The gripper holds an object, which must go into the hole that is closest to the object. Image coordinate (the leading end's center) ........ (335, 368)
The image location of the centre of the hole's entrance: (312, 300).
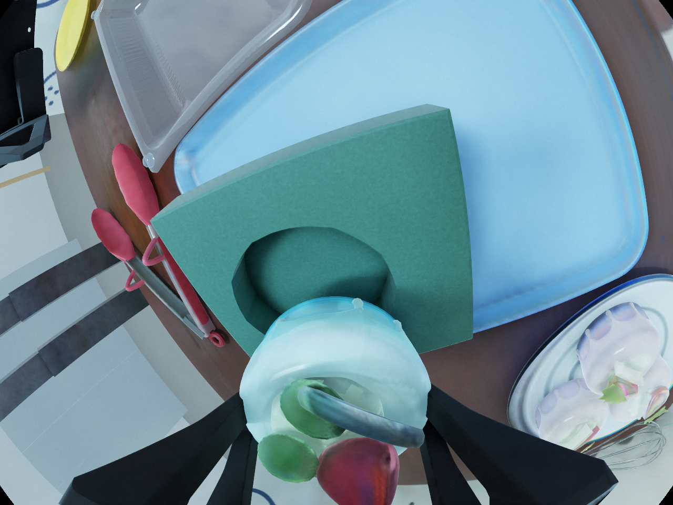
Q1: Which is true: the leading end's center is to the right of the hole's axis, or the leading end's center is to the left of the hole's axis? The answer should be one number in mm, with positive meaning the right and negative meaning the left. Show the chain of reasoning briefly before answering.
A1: Leading end at (335, 368), hole at (312, 300)
Gap along the axis ≈ 17.2 mm
Pushed straight in, it lands at (336, 338)
Its miss has a component of 25.4 px to the right
Scale that way ≈ 2.26 px/mm
Offset = 25.4 / 2.26 = 11.2 mm
Final answer: 11.2
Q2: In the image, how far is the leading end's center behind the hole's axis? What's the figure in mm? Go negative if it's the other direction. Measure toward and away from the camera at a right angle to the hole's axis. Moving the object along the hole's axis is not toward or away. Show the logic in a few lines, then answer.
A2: Leading end at (335, 368), hole at (312, 300)
Gap along the axis ≈ 17.2 mm
Pushed straight in, it lands at (336, 338)
Its miss has a component of 36.4 px away from the viewer
Scale that way ≈ 1.54 px/mm
Offset = 36.4 / 1.54 = 23.6 mm
Final answer: 23.6
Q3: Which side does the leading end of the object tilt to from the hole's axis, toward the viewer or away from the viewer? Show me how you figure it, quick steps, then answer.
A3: If it were straight, the object would be seen about 56° from end-on
It's seen about 33° from end-on
Its rear end leans 56 - 33 = 23° toward the viewer, so its leading end points away from the viewer
Final answer: Away
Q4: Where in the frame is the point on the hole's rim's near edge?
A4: (314, 224)
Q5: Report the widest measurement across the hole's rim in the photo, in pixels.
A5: 164
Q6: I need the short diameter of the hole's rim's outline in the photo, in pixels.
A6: 123
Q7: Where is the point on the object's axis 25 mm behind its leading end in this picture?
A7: (335, 405)
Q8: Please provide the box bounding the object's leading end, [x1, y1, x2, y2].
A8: [259, 296, 411, 422]
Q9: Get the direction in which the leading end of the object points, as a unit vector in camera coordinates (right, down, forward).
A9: [0.00, -0.17, 0.99]
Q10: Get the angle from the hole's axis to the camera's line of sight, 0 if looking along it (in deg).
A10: 43
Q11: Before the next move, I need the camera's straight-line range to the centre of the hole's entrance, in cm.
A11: 11.8 cm
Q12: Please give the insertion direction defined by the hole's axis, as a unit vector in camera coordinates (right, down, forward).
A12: [0.01, -0.54, 0.84]
